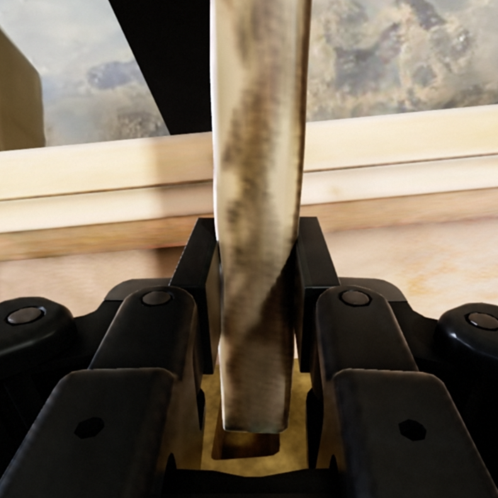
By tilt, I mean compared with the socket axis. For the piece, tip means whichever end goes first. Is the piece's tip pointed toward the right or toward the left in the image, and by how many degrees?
Toward the left, 7°

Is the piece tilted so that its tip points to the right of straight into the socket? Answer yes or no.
no

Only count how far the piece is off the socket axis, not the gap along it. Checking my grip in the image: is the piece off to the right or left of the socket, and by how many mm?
Right, 4.7 mm

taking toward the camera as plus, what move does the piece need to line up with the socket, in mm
-4.3 mm

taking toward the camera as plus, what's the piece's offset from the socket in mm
+4.3 mm

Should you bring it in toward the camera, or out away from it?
Out away from it

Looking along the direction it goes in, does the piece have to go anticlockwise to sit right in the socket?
Yes
